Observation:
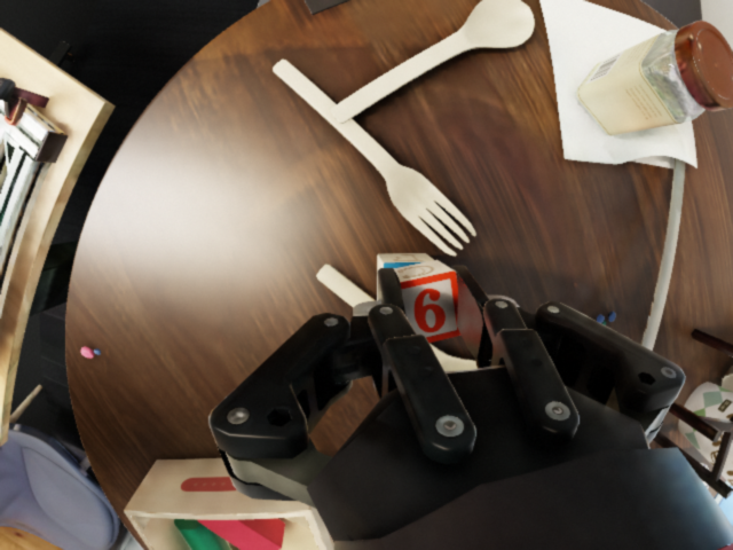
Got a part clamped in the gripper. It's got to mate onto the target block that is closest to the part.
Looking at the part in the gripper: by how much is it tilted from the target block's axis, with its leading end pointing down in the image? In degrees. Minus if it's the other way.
-1
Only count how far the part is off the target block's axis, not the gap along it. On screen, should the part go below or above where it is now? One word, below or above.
above
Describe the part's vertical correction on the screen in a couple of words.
Move it up
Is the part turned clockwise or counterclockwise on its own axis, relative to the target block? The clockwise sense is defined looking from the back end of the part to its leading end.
Counterclockwise
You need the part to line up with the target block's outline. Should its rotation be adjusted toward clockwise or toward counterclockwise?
It should be adjusted toward clockwise.
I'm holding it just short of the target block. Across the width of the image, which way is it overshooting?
To the right.
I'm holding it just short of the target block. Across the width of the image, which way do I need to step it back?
To the left.
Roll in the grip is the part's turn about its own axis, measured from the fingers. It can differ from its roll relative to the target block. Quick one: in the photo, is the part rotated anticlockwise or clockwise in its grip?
It's rotated anticlockwise in its grip.
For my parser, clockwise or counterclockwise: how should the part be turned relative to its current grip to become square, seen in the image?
clockwise
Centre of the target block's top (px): (410, 289)
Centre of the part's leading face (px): (415, 293)
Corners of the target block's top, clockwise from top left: (381, 262), (439, 261), (437, 315), (382, 317)
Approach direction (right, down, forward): [-0.05, -0.19, 0.98]
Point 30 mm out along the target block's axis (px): (421, 305)
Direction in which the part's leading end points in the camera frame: [-0.05, -0.20, 0.98]
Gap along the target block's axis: 5 mm
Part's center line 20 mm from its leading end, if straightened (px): (422, 303)
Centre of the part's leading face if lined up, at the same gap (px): (412, 291)
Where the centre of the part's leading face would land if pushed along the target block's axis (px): (413, 291)
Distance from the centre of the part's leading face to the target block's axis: 2 mm
